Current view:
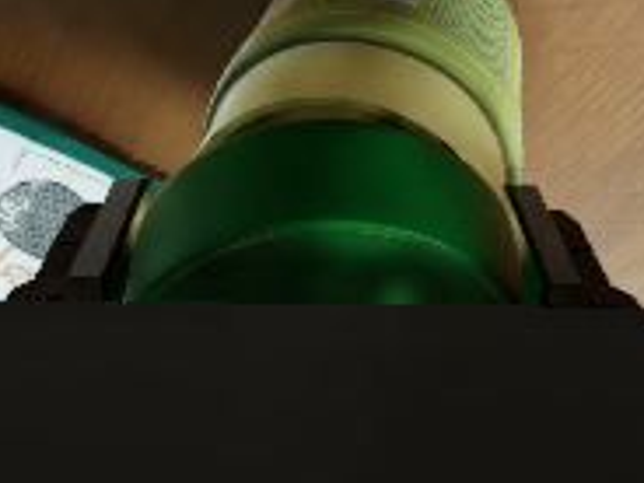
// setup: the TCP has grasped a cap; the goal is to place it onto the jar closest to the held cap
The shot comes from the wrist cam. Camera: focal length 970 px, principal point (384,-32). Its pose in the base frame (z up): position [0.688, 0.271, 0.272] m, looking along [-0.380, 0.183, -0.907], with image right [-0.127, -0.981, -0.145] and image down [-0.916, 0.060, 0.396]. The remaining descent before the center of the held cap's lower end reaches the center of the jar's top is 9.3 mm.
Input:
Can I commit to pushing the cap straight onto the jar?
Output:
Not yet. Swing the cap's back end 11.9° to the left and 2.7° toward the viewer, pivoting on its leading end. Then push it straight on.
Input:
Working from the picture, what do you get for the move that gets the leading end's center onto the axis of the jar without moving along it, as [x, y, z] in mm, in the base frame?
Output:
[-0.3, 0.1, 0.0]
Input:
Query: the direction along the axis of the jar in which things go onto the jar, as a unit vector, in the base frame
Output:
[0.00, 0.00, -1.00]
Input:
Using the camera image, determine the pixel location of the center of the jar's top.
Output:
(336,237)
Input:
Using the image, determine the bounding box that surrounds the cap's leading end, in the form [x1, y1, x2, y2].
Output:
[133, 119, 516, 395]
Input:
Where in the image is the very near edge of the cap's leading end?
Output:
(372,121)
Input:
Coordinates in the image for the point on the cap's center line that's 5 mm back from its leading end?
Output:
(326,291)
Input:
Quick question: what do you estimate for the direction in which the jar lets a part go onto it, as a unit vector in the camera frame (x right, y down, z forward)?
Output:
[0.15, -0.40, 0.91]
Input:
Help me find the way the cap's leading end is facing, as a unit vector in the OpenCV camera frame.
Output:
[-0.05, -0.49, 0.87]
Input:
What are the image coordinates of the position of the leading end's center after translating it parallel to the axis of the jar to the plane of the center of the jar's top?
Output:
(336,236)
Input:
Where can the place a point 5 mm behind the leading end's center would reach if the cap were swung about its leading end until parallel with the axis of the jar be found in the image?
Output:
(321,289)
